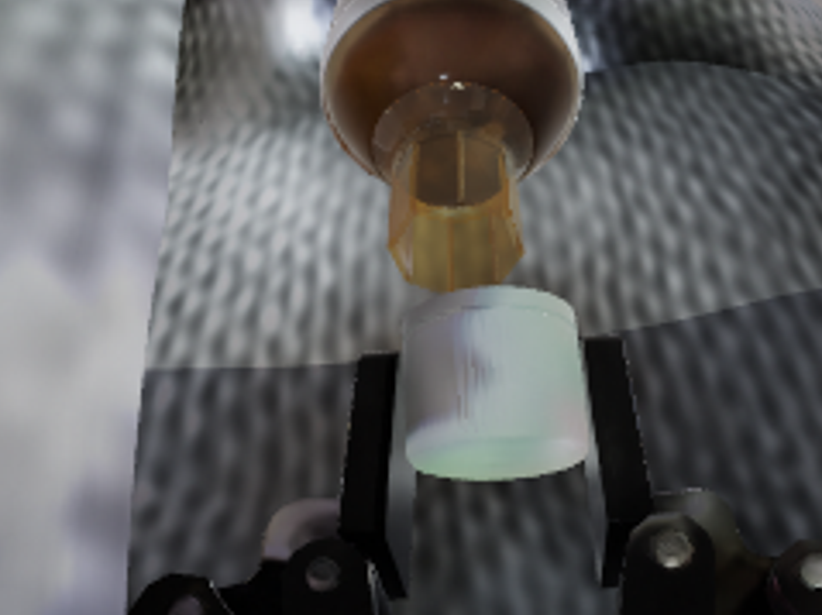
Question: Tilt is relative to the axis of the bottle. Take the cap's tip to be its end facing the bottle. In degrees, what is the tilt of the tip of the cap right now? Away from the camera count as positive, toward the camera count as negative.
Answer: -18°

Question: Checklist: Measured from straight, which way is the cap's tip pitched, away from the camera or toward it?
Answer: The tip is pitched 18° toward the camera.

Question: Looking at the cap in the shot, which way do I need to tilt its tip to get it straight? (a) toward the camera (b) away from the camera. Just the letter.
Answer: b

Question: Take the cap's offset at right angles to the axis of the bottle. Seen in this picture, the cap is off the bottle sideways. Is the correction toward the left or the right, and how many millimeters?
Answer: Toward the left, 5.4 mm

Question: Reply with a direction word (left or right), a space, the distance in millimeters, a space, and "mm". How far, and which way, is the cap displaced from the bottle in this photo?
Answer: right 5.4 mm

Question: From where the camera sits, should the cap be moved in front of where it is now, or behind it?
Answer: in front
